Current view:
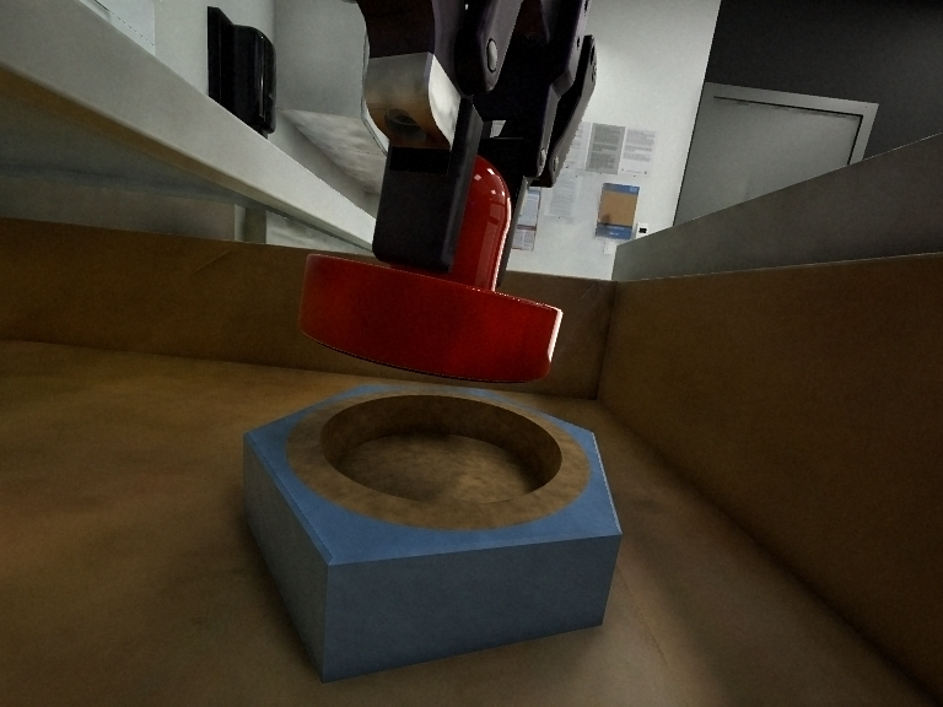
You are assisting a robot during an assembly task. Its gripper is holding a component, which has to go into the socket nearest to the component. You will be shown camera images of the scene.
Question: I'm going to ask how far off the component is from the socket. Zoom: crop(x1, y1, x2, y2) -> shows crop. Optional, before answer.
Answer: crop(120, 120, 680, 680)
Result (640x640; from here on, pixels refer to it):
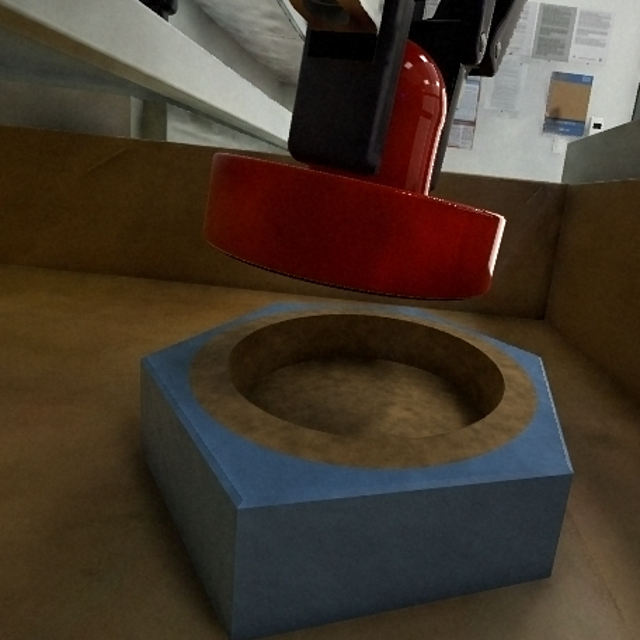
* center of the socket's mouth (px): [370, 356]
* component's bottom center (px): [353, 259]
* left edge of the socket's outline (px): [236, 344]
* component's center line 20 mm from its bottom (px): [367, 186]
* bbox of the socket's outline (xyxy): [228, 314, 504, 438]
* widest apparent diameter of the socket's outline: 278 px
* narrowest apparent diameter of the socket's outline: 123 px
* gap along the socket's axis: 27.5 mm
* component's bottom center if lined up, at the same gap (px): [381, 262]
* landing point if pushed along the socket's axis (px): [344, 352]
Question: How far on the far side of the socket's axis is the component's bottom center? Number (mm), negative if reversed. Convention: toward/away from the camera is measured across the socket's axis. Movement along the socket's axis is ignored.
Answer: 0.7
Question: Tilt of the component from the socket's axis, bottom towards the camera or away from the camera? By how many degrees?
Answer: towards, 0.3°
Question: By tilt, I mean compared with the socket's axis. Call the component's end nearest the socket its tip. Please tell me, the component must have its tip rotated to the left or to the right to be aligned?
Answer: To the right.
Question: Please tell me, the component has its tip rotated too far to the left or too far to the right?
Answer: Too far to the left.
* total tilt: 5.4°
